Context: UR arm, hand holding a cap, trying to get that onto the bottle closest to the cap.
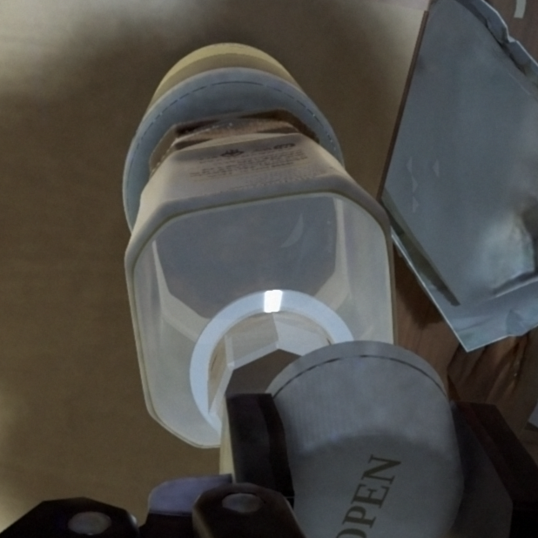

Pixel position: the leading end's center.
(351, 416)
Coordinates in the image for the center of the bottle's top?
(281, 409)
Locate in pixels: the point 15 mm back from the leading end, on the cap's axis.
(361, 477)
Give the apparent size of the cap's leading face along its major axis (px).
191
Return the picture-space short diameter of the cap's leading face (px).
142
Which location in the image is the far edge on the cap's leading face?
(371, 482)
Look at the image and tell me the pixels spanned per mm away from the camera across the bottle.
5.2
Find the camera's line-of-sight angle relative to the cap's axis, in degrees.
39.8
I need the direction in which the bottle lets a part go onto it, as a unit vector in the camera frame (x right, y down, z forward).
[0.05, -0.39, 0.92]
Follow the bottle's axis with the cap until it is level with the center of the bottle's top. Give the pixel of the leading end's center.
(343, 393)
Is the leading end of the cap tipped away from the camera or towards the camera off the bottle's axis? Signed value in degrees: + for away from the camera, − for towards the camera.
-16.5
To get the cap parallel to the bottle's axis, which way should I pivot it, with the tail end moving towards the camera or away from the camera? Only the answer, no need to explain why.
towards
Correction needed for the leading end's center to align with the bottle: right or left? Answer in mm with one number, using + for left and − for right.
+11.0
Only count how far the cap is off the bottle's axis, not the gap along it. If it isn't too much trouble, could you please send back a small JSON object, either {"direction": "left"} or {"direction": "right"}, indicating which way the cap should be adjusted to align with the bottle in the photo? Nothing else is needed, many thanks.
{"direction": "left"}
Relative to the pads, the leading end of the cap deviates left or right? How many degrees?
0.4° right
